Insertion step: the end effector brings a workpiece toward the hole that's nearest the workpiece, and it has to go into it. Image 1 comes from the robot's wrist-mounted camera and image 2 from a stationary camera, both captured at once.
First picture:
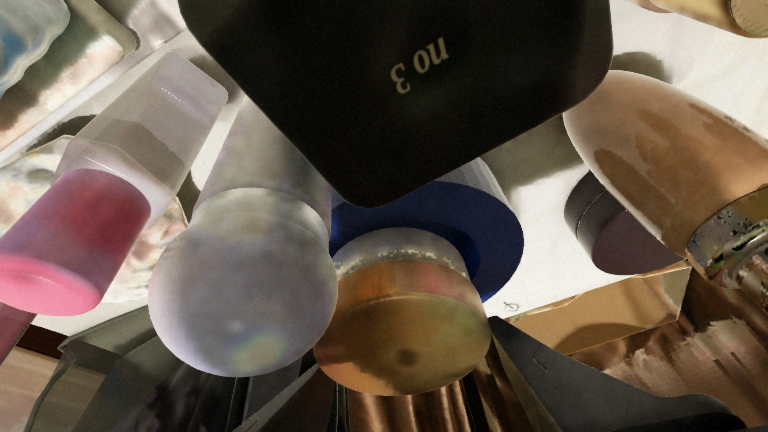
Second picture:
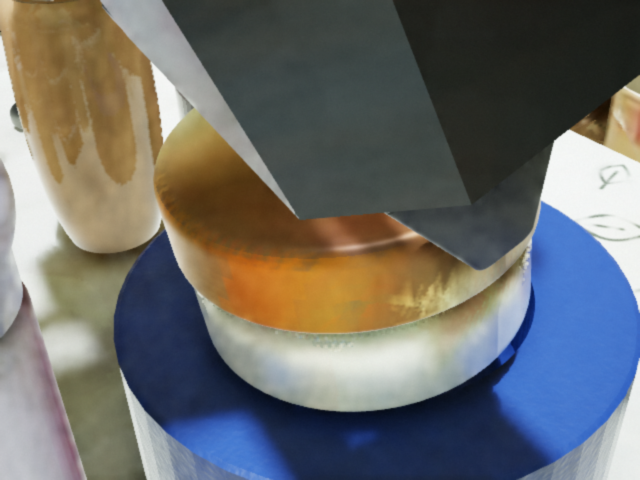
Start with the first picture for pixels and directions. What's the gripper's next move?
Tilt the workpiece's back end 7° away from the viewer, pivoting on its leading end. Shift the workpiece 8.0 mm to the right and 4.4 mm away from the viewer. Then slide it straight in.
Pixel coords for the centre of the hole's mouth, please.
x=410, y=272
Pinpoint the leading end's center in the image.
x=395, y=280
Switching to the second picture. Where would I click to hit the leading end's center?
x=364, y=287
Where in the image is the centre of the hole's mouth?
x=372, y=285
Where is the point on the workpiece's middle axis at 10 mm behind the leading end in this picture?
x=359, y=251
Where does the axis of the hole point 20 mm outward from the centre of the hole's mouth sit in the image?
x=373, y=211
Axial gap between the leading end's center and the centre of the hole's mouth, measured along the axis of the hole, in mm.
6.8 mm
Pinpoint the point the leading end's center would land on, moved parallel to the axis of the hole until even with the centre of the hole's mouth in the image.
x=364, y=311
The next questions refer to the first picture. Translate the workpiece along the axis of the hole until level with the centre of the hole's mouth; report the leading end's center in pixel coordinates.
x=394, y=269
